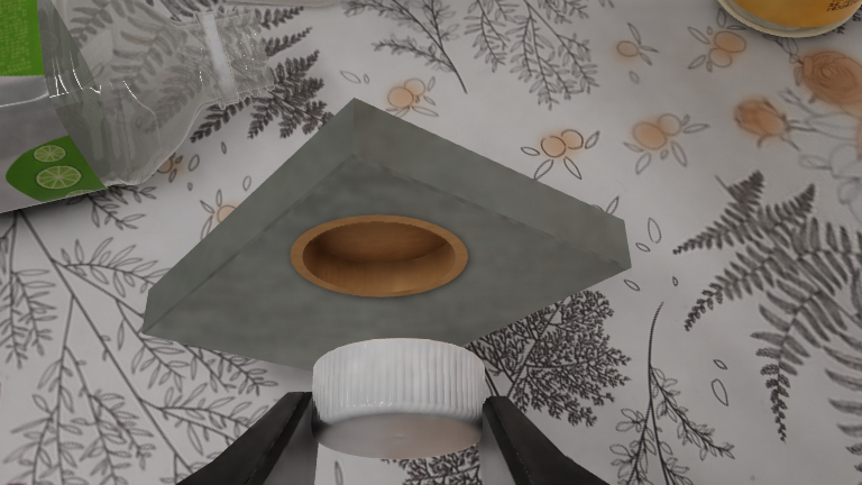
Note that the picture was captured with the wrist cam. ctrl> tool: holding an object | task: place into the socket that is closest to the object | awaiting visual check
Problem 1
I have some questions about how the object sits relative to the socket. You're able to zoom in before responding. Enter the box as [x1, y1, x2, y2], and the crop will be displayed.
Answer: [80, 15, 550, 485]
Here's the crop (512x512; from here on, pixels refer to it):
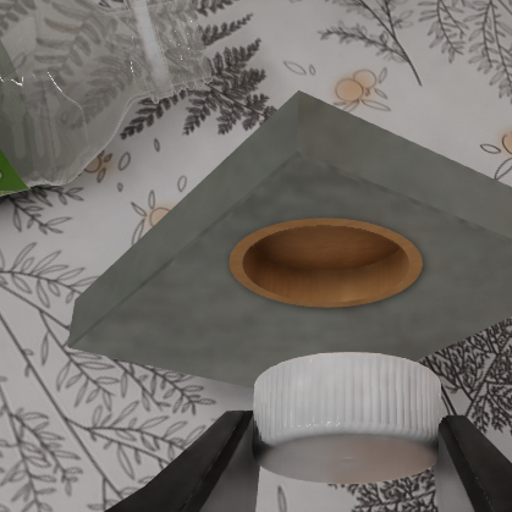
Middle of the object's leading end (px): (348, 388)
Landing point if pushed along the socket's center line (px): (347, 247)
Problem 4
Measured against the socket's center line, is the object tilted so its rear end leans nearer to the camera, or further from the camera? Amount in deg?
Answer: 1° nearer
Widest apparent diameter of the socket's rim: 167 px
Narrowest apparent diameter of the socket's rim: 77 px
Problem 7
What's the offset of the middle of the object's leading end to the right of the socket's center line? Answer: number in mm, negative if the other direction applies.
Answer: 4.2
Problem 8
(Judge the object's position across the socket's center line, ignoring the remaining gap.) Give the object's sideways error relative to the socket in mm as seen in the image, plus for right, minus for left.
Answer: +4.2 mm
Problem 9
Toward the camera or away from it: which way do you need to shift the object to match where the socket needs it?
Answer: Away
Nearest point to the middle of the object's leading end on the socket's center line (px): (324, 403)
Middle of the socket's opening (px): (326, 267)
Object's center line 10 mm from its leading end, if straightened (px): (348, 443)
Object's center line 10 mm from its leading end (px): (348, 443)
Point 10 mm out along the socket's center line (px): (325, 312)
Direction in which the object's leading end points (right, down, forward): [-0.02, -0.87, 0.50]
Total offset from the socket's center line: 9.4 mm
